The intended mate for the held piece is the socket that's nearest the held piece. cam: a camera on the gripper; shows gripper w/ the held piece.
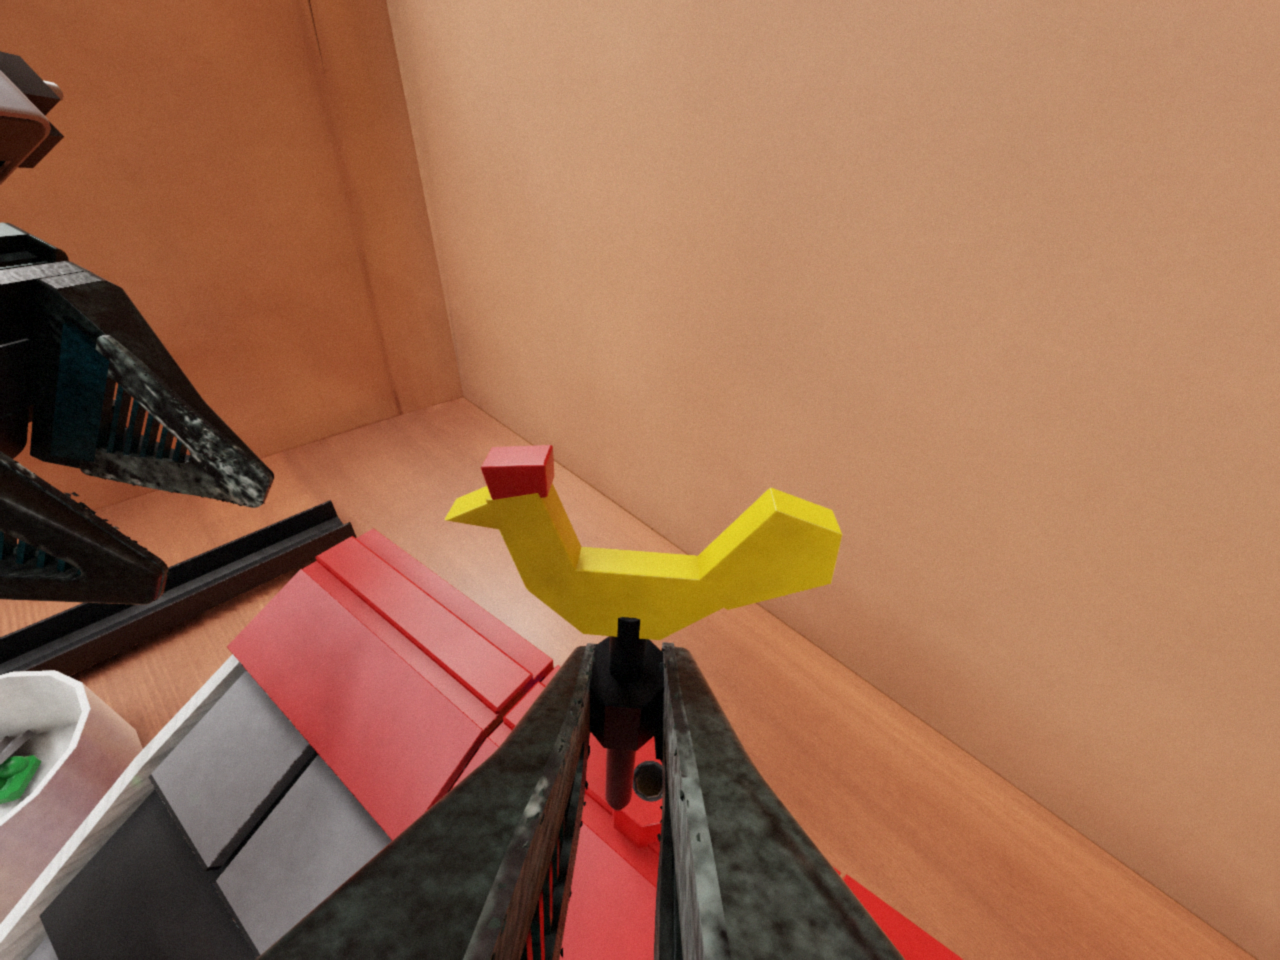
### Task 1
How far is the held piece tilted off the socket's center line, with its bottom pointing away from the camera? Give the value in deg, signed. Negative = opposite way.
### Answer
-2
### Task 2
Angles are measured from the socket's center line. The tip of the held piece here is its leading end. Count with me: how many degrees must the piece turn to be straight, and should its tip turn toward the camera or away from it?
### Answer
2 degrees, away from the camera.
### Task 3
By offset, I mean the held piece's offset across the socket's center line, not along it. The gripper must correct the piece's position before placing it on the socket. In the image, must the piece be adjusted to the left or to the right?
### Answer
To the right
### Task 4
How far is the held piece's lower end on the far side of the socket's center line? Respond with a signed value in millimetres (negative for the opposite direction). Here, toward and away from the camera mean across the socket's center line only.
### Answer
-16.9
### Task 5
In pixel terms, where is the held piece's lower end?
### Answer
(617, 805)
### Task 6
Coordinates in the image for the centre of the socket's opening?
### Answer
(650, 780)
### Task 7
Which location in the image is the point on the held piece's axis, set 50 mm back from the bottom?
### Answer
(625, 680)
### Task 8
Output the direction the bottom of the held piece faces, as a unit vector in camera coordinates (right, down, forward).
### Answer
[-0.05, 0.81, 0.58]
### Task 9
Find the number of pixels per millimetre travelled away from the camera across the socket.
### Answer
3.7
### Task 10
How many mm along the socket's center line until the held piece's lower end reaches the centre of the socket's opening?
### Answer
25.9 mm
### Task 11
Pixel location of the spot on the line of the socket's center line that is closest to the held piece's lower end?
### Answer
(656, 737)
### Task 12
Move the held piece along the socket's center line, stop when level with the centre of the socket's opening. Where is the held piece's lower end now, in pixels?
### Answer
(615, 845)
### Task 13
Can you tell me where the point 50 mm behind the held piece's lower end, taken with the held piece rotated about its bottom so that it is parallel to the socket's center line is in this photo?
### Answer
(624, 688)
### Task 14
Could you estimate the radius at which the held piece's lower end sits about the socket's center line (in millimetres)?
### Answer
18.5 mm
